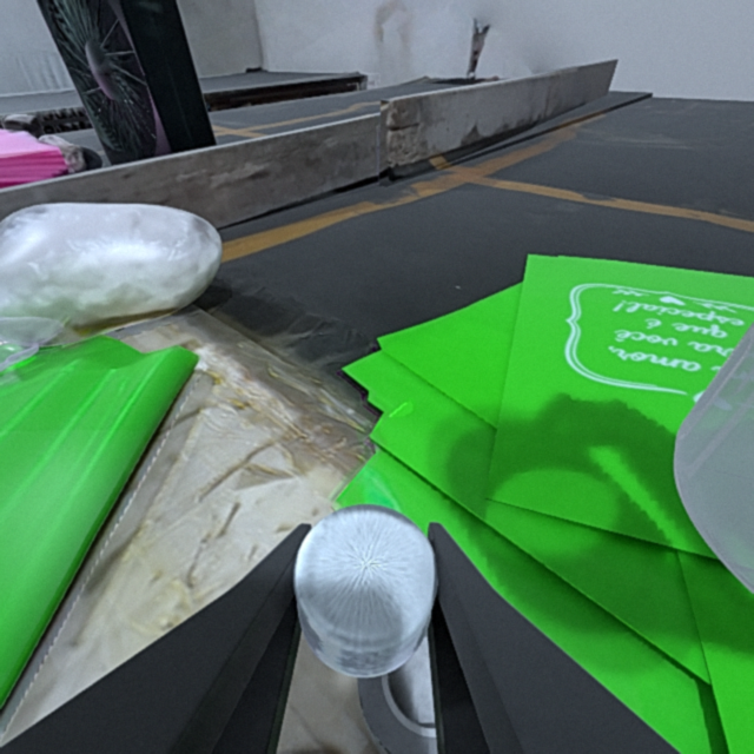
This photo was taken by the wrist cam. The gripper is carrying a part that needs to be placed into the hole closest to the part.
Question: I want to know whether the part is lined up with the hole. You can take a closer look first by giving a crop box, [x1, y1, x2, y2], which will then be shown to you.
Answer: [230, 450, 530, 750]
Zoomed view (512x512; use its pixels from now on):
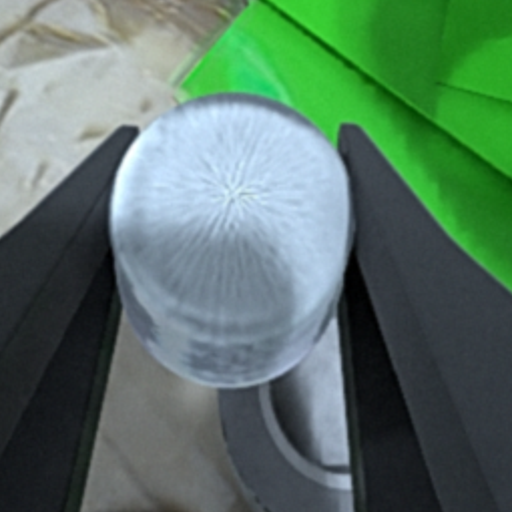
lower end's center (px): (230,252)
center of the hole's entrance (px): (339,382)
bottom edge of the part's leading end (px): (227,388)
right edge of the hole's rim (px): (411,381)
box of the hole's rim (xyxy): [268, 303, 412, 474]
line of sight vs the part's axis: 20.9°
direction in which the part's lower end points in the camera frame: [-0.03, 0.76, 0.65]
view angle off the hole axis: 14.7°

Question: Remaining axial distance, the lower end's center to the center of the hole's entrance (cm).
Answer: Hard to tell when looking along the axis: probably 7.40 to 9.50 cm. A side view would settle it.
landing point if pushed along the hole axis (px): (250,420)

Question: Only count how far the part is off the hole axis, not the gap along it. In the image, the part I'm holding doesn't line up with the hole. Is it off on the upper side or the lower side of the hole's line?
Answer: lower

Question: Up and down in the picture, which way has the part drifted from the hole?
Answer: Down

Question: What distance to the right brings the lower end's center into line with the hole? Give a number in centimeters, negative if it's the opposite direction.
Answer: +2.05

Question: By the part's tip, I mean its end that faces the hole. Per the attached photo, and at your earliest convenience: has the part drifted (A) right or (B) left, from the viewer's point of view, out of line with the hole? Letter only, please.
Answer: B

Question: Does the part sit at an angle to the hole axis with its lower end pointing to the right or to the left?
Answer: left

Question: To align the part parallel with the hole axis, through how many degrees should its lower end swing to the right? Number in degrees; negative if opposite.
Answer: +3.6
